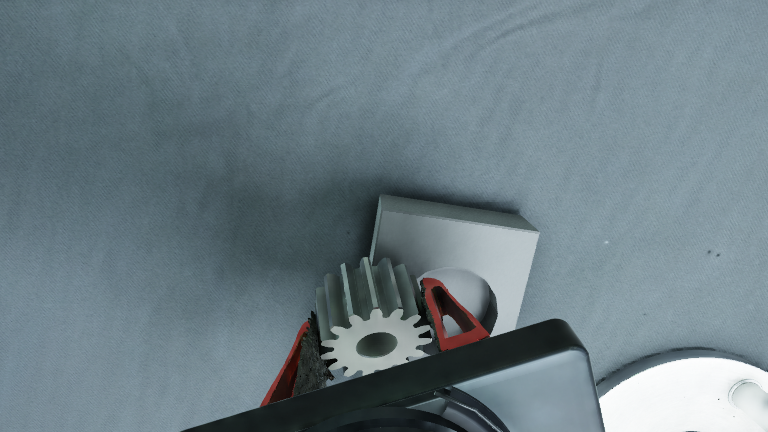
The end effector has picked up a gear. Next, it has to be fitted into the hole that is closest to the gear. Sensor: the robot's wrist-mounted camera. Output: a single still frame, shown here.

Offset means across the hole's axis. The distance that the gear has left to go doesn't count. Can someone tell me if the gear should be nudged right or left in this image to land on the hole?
It should be nudged right.
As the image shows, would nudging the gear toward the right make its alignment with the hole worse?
No
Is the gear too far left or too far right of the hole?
left
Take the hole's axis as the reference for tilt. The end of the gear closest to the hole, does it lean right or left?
It leans left.
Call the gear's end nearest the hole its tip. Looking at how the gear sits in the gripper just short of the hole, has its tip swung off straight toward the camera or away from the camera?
Its tip has swung 26° toward the camera.
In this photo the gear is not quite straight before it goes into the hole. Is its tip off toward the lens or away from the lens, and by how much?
Toward the lens, 26°
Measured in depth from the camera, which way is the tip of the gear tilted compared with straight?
Toward the camera
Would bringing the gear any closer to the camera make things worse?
Yes
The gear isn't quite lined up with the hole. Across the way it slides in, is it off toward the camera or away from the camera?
toward
